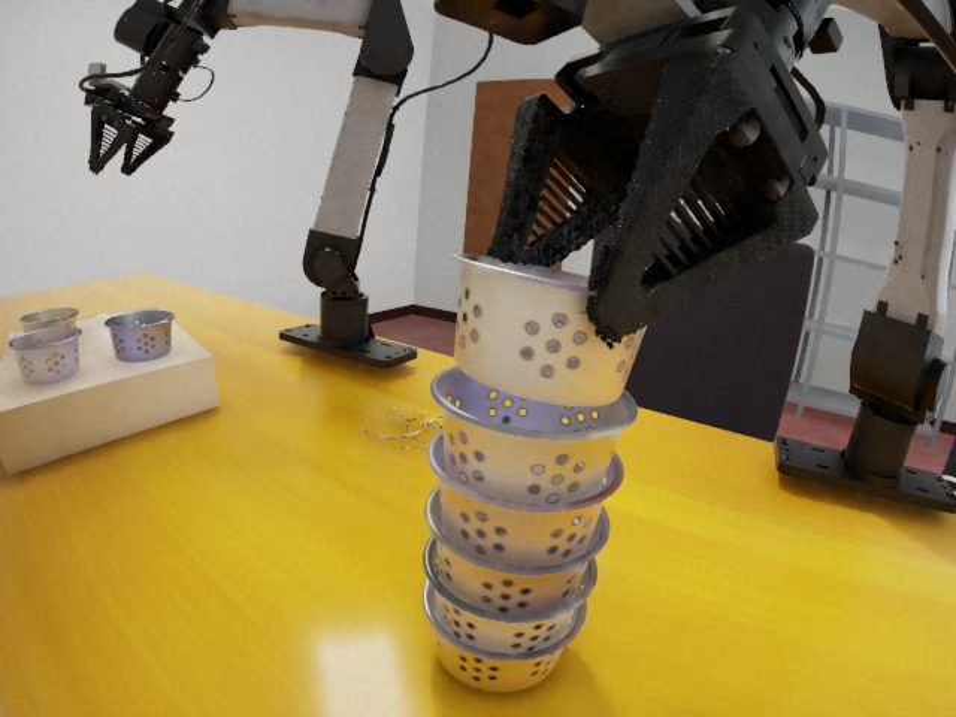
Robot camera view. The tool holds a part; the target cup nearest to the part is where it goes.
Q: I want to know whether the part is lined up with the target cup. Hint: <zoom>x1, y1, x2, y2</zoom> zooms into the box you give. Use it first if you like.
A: <zoom>320, 170, 690, 540</zoom>
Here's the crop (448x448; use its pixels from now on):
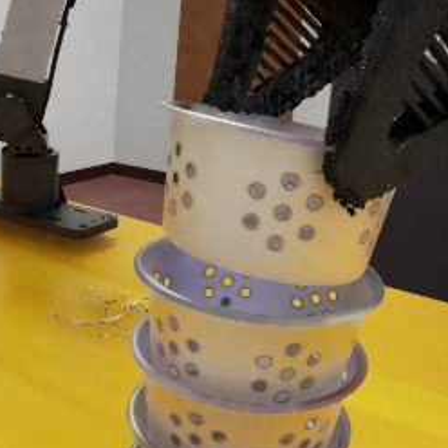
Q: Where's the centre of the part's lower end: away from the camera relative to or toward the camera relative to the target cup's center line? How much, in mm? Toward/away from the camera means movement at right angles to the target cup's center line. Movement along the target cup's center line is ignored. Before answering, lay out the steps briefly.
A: Leading end at (263, 249), target cup at (261, 266)
Gap along the axis ≈ 5.5 mm
Pushed straight in, it lands at (261, 267)
Its miss has a component of 1.2 px toward the camera
Scale that way ≈ 1.15 px/mm
Offset = 1.2 / 1.15 = 1.0 mm
Answer: toward, 1.0 mm
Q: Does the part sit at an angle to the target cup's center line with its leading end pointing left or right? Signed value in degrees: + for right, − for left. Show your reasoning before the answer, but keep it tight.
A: Leading end at (263, 249)
30 mm back along its center line: (285, 148)
If it were straight, that would be at (274, 147)
The difference has a component of 10.9 px right
At about 3.59 px/mm, that's 10.9 / 3.59 = 3.0 mm
Its top leans asin(3.0 / 30) = 6° that way, so its leading end points left
Answer: -6
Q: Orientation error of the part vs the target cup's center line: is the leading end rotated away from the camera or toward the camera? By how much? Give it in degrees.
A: toward, 3 deg
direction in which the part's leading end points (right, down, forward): [-0.19, 0.95, 0.25]
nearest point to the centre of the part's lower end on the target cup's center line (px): (263, 248)
